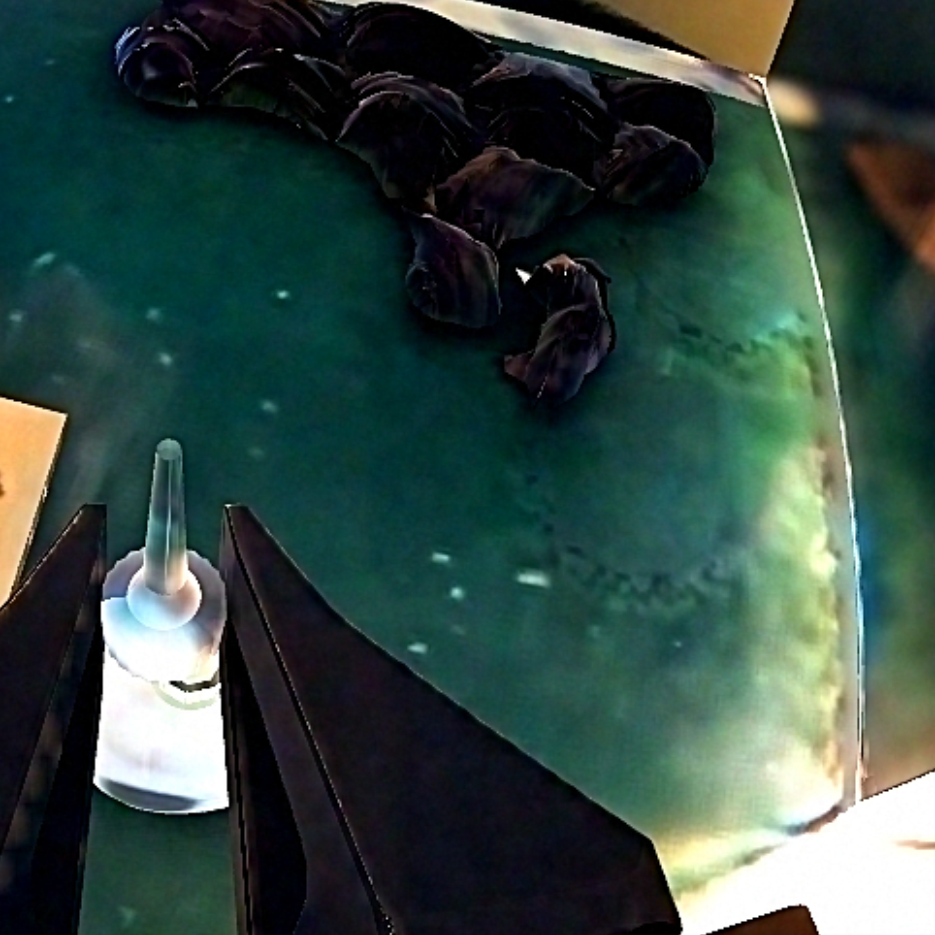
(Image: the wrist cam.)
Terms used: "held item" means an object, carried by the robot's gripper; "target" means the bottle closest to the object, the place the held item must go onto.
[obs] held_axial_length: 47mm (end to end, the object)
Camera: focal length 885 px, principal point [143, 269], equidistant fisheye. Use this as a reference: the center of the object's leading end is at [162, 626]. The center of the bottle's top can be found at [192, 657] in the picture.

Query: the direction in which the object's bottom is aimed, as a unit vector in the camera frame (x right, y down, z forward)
[0.01, 0.68, 0.73]

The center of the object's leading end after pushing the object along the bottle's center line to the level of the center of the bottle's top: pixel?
[162, 675]

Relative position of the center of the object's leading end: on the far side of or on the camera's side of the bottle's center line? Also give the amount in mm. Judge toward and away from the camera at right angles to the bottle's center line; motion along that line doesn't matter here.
camera's side, 3 mm

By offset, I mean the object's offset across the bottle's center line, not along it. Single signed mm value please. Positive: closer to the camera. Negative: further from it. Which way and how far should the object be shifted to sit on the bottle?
-3

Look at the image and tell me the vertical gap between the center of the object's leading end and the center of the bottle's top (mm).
26 mm

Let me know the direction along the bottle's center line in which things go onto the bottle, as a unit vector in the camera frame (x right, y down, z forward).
[0.01, 0.66, 0.75]

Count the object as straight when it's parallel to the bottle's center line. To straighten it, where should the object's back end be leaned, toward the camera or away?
It should be leaned toward the camera.

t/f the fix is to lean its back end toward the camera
true

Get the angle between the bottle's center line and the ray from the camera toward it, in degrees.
16 deg
